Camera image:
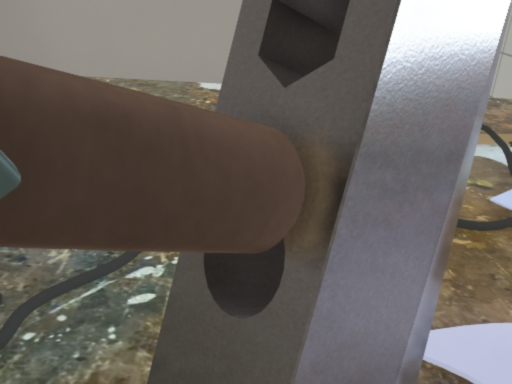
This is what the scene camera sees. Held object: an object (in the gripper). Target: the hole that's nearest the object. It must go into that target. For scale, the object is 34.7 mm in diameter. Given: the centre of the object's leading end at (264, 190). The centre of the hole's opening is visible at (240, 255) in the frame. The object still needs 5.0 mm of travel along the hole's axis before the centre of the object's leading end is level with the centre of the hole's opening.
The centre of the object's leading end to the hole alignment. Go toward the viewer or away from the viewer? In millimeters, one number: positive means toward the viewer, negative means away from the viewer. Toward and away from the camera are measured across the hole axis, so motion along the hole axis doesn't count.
-12.5

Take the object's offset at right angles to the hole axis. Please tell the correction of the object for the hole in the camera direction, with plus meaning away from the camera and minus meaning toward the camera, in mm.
+12.5 mm

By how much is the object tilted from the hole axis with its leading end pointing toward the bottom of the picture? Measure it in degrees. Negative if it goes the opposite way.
-2

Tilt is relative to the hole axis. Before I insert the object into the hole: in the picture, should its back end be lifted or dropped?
Lifted

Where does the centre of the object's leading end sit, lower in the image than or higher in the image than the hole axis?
higher
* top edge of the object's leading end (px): (269, 134)
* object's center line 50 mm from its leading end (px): (93, 166)
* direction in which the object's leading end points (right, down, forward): [0.73, 0.10, 0.68]
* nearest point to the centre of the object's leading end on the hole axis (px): (228, 254)
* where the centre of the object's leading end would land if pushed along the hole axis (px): (276, 192)
